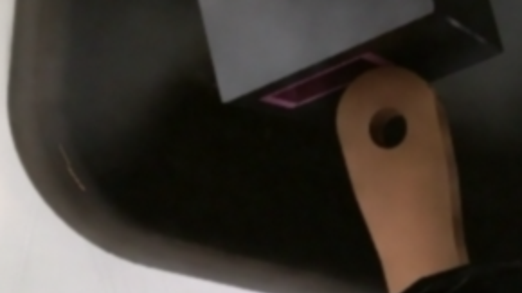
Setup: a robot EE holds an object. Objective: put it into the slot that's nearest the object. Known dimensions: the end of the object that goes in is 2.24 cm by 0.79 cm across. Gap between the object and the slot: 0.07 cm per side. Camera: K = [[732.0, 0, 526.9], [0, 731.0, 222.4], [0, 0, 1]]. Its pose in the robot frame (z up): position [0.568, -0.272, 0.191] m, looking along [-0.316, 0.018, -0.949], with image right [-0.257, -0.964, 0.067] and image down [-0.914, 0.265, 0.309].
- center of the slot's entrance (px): (327, 81)
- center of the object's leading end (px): (380, 72)
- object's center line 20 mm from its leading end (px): (401, 160)
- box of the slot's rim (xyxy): [269, 57, 385, 103]
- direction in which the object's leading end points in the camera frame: [-0.26, -0.96, 0.13]
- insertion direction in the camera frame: [-0.26, -0.96, 0.11]
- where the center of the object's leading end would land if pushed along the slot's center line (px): (378, 67)
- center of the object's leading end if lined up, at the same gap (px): (329, 87)
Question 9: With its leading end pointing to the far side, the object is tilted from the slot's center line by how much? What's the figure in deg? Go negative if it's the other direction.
1.1
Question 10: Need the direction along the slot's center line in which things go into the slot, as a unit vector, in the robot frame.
[0.91, 0.00, -0.42]
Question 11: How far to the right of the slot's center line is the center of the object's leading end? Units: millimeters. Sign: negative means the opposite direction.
11.3
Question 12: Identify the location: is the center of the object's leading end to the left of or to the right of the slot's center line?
right
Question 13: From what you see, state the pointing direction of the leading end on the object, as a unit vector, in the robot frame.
[0.90, 0.00, -0.44]
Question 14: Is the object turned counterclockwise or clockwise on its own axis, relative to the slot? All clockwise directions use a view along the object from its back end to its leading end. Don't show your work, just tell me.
clockwise
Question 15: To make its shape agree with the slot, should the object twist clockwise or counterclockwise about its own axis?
counterclockwise
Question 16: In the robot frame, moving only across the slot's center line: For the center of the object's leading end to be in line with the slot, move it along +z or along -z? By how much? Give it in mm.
0.0 mm
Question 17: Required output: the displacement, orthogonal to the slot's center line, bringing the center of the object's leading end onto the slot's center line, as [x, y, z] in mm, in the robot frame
[0.0, 11.5, 0.0]
